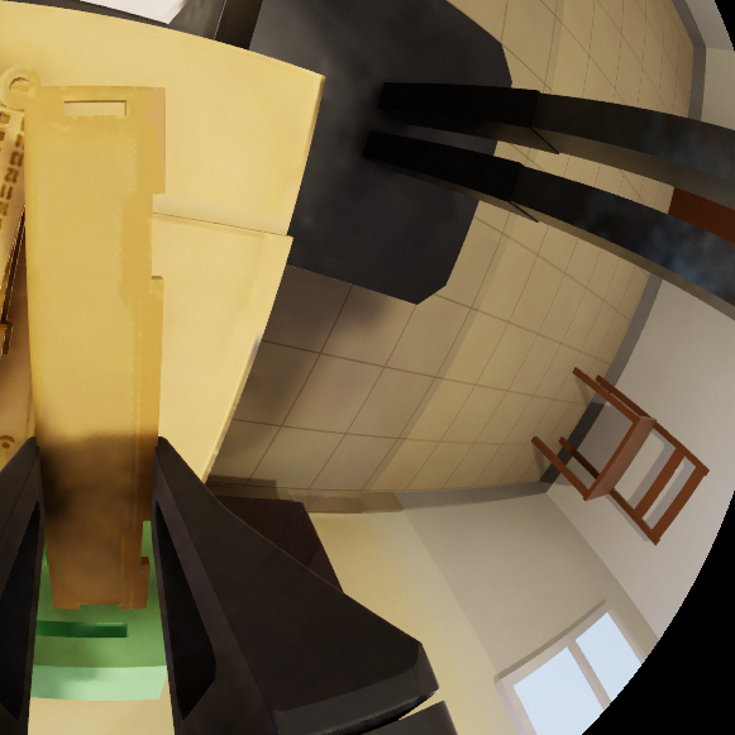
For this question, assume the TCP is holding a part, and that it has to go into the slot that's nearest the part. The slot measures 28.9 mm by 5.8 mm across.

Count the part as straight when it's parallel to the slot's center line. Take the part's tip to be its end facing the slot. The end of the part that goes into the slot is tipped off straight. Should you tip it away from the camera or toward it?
away

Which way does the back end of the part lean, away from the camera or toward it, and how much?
Away from the camera, 10 degrees.

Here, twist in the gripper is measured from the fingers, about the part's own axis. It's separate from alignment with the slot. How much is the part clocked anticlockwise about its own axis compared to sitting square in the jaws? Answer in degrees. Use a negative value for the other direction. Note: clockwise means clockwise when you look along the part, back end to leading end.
-1

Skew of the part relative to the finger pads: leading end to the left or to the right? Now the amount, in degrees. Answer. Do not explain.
0 deg

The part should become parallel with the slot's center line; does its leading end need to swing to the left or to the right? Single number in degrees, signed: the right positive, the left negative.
+1

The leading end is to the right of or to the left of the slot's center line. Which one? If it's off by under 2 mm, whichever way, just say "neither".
right

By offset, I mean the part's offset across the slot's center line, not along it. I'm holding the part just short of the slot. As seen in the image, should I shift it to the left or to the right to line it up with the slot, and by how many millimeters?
To the left, 5.8 mm

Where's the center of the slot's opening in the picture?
x=82, y=629

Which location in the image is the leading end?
x=99, y=605

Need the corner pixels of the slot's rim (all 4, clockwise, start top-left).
x=36, y=620, x=128, y=622, x=128, y=637, x=35, y=635

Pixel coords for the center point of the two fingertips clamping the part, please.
x=97, y=455

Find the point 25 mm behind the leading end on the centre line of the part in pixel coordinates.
x=98, y=548

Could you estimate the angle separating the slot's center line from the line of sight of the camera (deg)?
24 deg

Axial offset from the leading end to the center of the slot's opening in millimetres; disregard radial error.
19.3 mm

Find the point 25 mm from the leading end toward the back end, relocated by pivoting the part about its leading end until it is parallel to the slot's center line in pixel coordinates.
x=97, y=561

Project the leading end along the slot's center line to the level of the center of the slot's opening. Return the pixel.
x=101, y=631
